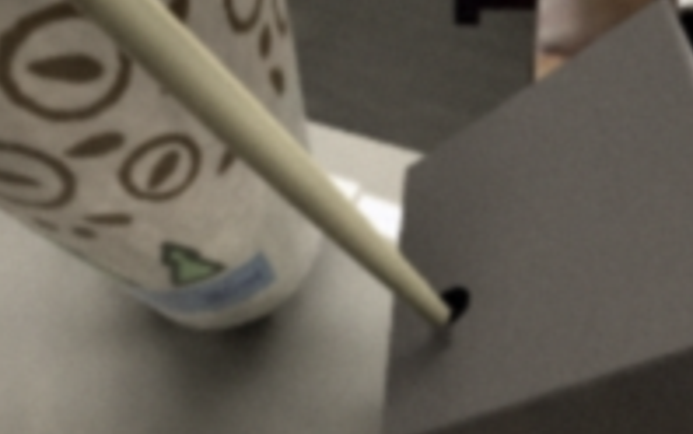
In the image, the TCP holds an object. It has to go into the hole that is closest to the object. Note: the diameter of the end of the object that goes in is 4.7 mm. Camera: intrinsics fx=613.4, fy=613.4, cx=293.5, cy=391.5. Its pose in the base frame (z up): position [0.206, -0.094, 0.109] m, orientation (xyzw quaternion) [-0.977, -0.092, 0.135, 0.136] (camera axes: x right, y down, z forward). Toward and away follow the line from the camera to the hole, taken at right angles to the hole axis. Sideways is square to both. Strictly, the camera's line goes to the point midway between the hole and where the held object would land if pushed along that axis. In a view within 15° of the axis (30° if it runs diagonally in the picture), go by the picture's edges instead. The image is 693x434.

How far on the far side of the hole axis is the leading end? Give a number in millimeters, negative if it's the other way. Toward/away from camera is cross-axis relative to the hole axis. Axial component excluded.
-3.7
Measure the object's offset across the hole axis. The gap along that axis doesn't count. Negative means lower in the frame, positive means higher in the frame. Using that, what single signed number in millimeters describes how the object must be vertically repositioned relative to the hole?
+1.5 mm
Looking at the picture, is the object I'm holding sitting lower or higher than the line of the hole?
lower
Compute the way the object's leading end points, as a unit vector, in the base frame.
[0.58, -0.20, -0.79]
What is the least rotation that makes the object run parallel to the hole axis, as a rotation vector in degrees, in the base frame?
[0, 0, 0]
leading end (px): (442, 319)
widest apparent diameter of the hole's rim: 53 px
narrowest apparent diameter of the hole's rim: 30 px
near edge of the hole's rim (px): (459, 318)
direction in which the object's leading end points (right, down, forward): [0.70, 0.50, 0.52]
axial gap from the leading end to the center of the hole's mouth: 2.1 mm
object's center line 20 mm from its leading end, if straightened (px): (334, 216)
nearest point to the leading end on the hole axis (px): (438, 298)
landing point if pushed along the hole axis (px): (452, 328)
